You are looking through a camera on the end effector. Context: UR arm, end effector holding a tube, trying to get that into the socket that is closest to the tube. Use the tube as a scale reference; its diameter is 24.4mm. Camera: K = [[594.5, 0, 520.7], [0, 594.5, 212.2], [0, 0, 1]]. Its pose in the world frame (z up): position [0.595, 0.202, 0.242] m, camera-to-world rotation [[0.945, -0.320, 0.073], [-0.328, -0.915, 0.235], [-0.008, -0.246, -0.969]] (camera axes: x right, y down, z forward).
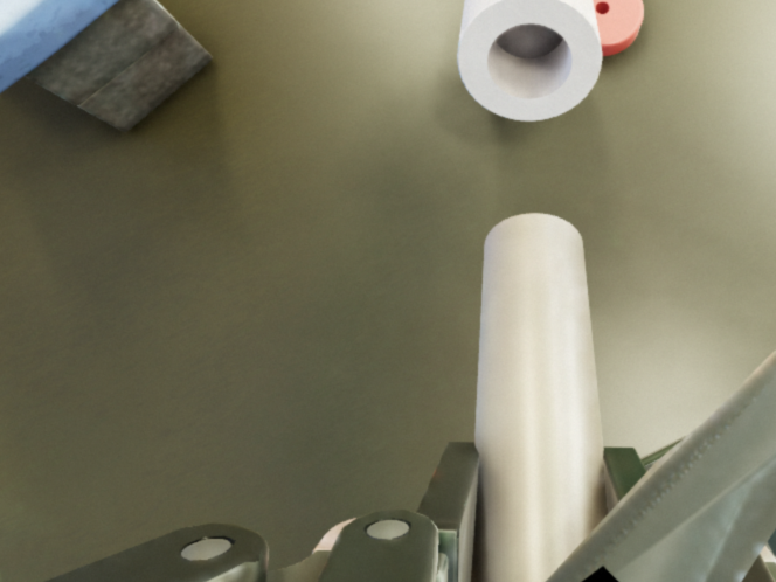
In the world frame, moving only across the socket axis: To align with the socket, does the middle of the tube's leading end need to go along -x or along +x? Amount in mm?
1.3 mm +x
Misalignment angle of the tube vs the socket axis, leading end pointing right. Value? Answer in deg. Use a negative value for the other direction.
0
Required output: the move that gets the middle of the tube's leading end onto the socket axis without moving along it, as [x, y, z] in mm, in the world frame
[1.3, 4.3, 7.7]
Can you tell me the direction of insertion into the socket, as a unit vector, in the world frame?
[0.28, 0.81, -0.51]
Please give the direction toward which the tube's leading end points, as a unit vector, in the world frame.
[0.28, 0.82, -0.49]
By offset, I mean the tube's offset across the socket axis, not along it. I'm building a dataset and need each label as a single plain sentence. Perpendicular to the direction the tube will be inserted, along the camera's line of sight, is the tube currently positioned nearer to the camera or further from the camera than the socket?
It is positioned further from the camera.
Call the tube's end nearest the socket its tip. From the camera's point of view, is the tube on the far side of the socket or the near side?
The far side
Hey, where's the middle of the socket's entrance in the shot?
(529,63)
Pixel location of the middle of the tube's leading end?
(533,246)
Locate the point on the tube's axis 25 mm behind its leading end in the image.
(535,333)
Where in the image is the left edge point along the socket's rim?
(487,64)
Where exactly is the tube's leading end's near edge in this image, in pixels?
(532,212)
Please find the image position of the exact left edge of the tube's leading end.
(484,247)
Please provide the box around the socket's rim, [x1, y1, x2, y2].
[487, 23, 572, 98]
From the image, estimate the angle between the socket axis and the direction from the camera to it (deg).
31
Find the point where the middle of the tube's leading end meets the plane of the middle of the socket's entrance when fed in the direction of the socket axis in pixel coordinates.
(530,86)
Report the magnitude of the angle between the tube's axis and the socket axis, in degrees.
1
